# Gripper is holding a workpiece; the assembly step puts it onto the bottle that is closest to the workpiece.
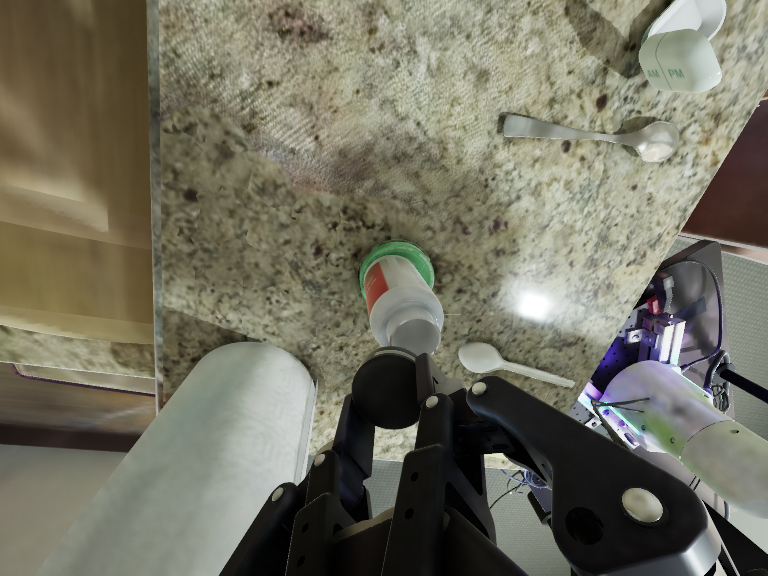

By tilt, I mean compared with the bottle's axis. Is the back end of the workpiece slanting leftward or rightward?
It slants leftward.

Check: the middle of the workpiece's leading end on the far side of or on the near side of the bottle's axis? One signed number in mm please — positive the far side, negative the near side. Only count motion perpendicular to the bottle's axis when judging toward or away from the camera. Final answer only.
6

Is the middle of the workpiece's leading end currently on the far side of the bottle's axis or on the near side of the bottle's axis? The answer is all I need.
Far side

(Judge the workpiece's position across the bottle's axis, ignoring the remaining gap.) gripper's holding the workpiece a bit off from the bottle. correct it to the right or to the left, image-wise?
to the right

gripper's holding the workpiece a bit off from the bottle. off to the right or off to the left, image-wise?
to the left

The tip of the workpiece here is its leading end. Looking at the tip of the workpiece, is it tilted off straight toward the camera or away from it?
Away
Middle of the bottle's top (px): (415,340)
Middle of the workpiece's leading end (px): (393,380)
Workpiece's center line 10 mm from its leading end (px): (391,390)
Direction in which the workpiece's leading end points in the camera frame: [0.12, -0.17, 0.98]
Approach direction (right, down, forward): [-0.12, -0.38, 0.92]
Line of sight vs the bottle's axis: 35°
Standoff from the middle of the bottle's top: 21 mm
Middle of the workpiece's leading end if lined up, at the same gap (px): (424,361)
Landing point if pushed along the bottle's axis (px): (387,357)
